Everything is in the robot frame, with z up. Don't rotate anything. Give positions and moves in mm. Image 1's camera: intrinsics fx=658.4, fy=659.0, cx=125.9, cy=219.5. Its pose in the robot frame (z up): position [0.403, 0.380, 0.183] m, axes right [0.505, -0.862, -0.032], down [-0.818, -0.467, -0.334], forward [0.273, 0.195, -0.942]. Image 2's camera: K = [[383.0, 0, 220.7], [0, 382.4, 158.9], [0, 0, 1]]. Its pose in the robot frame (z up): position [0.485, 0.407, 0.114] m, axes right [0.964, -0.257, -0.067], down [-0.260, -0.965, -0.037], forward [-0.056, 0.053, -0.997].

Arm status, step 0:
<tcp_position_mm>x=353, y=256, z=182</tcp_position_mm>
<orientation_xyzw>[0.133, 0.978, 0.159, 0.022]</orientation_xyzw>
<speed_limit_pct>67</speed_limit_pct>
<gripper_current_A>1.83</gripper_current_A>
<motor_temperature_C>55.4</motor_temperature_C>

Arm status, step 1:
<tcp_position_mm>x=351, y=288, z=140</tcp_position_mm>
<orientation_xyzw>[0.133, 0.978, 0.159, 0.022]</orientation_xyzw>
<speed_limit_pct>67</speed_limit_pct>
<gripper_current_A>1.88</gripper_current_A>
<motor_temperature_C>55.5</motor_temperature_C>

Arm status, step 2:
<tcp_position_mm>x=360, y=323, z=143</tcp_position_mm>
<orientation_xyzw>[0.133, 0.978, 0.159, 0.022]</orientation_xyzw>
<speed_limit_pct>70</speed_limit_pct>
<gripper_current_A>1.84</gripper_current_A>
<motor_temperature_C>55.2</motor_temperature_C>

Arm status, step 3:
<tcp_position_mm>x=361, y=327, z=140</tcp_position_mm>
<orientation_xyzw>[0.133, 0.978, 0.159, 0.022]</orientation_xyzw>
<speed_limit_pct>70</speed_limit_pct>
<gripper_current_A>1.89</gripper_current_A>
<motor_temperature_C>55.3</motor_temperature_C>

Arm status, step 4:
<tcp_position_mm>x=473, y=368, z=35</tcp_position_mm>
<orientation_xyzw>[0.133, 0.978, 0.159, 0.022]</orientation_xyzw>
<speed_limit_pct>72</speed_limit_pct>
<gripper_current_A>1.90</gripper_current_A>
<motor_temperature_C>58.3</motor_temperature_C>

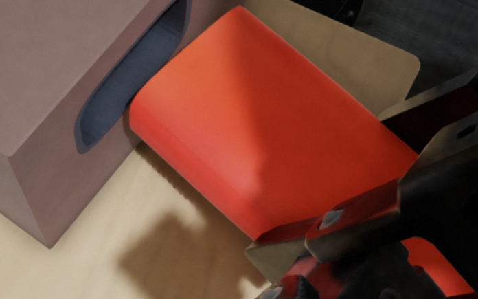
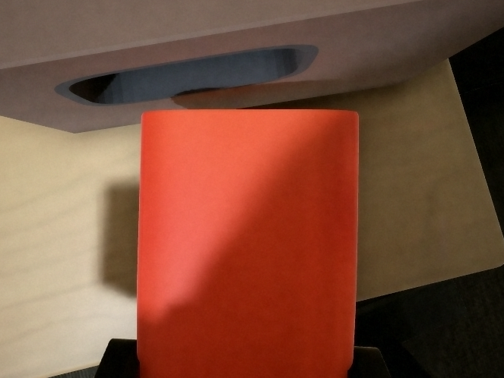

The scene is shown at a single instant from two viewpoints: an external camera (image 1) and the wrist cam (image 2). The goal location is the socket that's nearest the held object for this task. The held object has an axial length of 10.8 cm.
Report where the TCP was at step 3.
x=361, y=327, z=140
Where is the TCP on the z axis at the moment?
35
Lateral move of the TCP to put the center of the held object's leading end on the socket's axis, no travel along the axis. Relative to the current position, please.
x=-10, y=1, z=3
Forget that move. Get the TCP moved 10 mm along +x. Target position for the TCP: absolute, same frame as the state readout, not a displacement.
x=483, y=368, z=35
